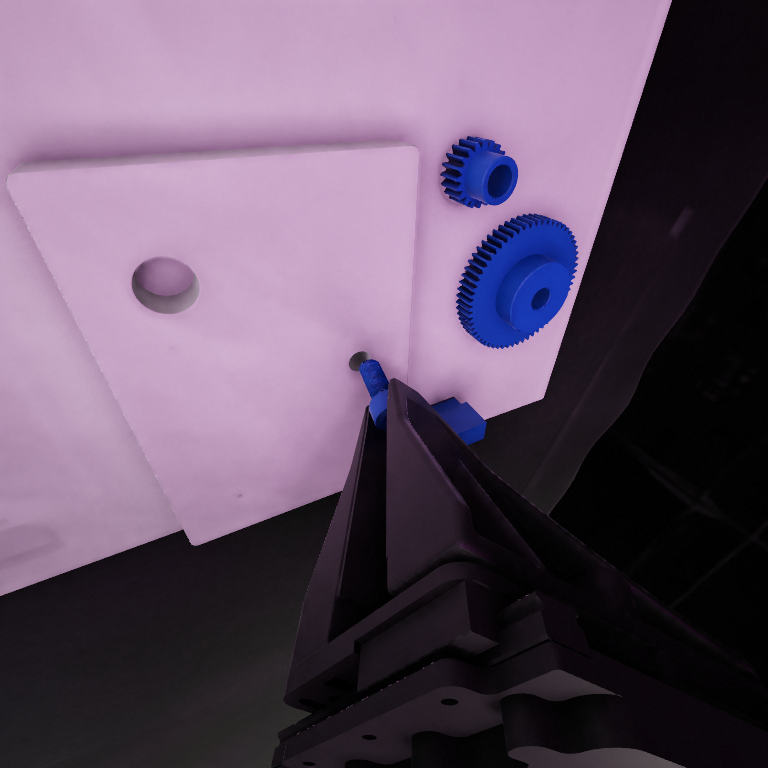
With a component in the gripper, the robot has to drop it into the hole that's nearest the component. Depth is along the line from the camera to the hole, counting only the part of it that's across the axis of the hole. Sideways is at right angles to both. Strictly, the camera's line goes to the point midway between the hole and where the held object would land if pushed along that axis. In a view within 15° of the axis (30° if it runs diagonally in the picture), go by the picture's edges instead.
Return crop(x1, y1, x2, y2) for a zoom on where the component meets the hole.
crop(320, 330, 430, 440)
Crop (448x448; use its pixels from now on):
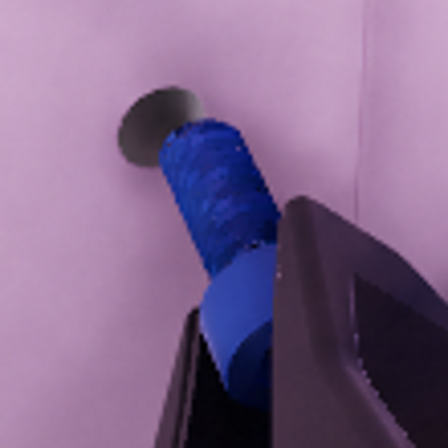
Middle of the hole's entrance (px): [162, 129]
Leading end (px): [200, 149]
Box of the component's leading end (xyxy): [159, 114, 241, 183]
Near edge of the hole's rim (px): [140, 101]
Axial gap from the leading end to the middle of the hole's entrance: 7 mm
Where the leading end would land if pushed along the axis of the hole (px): [169, 110]
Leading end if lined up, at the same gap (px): [192, 168]

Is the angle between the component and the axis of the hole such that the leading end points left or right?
Right
